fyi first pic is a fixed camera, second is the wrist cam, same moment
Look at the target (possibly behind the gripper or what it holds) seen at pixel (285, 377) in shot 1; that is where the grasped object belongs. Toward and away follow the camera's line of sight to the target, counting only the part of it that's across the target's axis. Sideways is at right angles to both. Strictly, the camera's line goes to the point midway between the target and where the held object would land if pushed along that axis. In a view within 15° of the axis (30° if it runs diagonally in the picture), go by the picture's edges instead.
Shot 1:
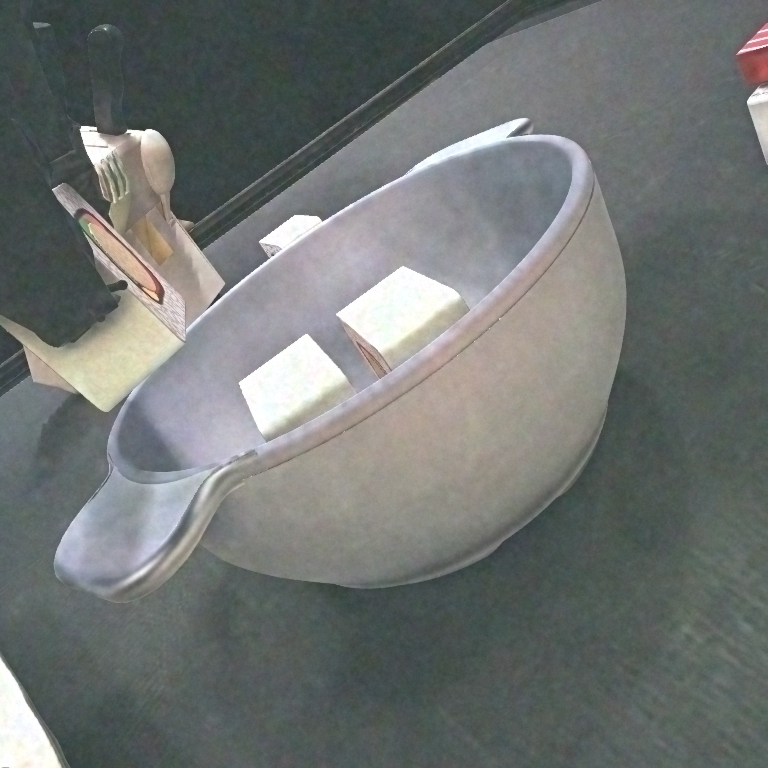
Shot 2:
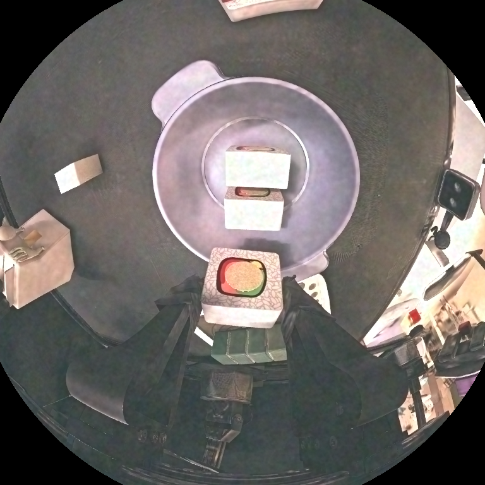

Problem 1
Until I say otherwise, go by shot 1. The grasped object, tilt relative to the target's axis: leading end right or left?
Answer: right
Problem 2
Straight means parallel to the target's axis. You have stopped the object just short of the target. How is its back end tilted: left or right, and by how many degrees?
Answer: Left, 7.0°
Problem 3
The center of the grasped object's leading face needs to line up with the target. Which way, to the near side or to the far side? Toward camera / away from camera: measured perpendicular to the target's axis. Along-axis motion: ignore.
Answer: near side
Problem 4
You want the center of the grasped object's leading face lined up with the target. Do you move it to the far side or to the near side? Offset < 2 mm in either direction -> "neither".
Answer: near side
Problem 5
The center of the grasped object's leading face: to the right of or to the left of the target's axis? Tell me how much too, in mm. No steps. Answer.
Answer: left, 8.3 mm
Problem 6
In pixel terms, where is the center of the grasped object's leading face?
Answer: (235, 373)
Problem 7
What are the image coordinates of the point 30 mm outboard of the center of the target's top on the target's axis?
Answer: (204, 270)
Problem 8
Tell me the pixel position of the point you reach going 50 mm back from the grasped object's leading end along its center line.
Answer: (61, 202)
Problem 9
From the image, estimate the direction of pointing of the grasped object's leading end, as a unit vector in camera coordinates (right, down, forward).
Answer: [0.61, 0.67, 0.42]
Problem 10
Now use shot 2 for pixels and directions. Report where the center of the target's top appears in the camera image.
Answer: (254, 215)
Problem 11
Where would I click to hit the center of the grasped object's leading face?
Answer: (246, 232)
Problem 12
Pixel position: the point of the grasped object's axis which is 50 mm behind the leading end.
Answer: (240, 303)
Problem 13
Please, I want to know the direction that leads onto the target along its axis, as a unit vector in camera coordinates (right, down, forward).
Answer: [0.06, -0.57, 0.82]
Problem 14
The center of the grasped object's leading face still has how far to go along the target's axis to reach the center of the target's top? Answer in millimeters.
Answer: 6.4 mm
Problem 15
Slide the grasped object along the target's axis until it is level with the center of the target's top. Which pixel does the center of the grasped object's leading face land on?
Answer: (247, 227)
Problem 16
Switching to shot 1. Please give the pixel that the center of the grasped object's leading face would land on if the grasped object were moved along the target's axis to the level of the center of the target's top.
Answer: (251, 394)
